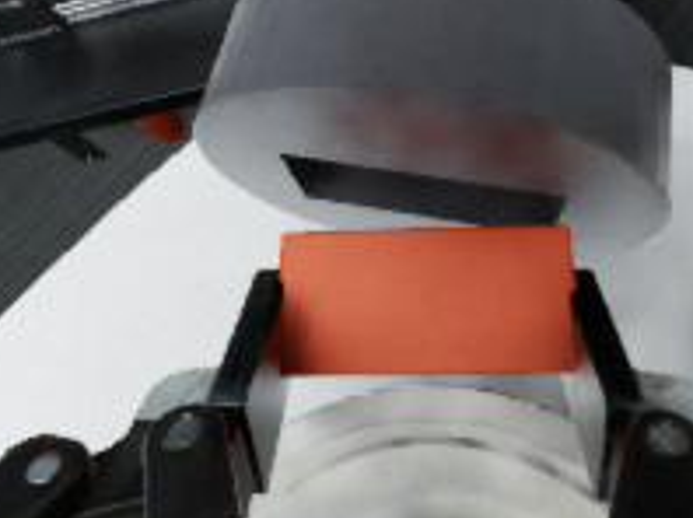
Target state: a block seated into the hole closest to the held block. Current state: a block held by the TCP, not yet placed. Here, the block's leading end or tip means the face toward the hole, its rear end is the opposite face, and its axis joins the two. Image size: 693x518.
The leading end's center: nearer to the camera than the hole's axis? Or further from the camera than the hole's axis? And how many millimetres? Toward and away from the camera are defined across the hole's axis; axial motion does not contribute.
Hard to tell from this view: probably between 4 mm nearer and 7 mm further. I'd look again from closer, or from another side.
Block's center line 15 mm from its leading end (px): [427, 306]
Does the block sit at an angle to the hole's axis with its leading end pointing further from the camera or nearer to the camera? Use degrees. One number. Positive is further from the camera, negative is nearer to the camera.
-8
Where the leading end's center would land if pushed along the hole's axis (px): [431, 196]
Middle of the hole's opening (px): [421, 197]
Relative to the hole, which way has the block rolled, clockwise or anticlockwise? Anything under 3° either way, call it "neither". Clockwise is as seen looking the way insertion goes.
neither
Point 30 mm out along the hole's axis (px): [396, 331]
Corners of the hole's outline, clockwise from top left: [278, 153], [568, 197], [550, 237], [305, 197]
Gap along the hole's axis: 9 mm
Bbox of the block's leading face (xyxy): [280, 223, 570, 244]
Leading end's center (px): [424, 235]
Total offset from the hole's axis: 3 mm
